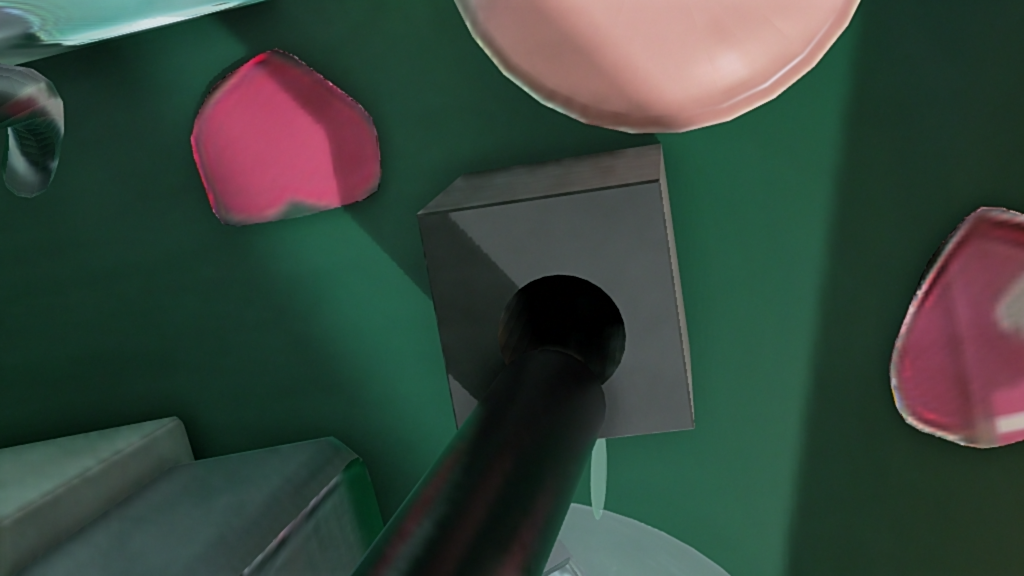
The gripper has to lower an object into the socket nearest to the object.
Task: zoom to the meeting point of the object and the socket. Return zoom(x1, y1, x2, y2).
zoom(350, 96, 830, 576)
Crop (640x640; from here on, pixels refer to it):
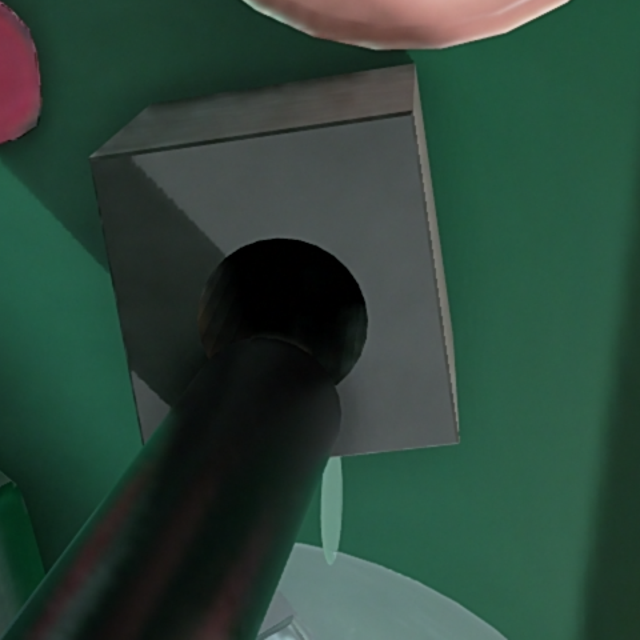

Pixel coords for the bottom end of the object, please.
[266, 408]

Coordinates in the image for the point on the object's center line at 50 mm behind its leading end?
[168, 582]

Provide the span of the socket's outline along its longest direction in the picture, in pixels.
171 px

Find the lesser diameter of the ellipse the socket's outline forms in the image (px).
162 px

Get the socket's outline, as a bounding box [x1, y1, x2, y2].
[197, 238, 368, 402]

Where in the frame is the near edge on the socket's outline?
[305, 241]

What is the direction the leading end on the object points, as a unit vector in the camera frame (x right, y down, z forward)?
[0.21, -0.22, 0.95]

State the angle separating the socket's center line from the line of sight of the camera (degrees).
17°

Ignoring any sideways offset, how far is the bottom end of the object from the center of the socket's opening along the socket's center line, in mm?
1.7 mm

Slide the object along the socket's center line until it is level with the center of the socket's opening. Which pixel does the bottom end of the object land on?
[268, 404]

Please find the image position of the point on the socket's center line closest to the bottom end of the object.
[280, 325]

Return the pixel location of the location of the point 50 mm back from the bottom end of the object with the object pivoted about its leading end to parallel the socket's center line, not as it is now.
[213, 592]

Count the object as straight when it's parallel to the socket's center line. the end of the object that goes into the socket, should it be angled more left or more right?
left

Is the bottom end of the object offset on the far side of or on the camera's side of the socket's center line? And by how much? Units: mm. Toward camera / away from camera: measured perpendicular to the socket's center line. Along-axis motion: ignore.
far side, 10.7 mm

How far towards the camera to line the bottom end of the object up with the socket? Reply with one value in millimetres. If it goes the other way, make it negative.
10.7

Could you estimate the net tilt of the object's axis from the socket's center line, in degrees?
5°
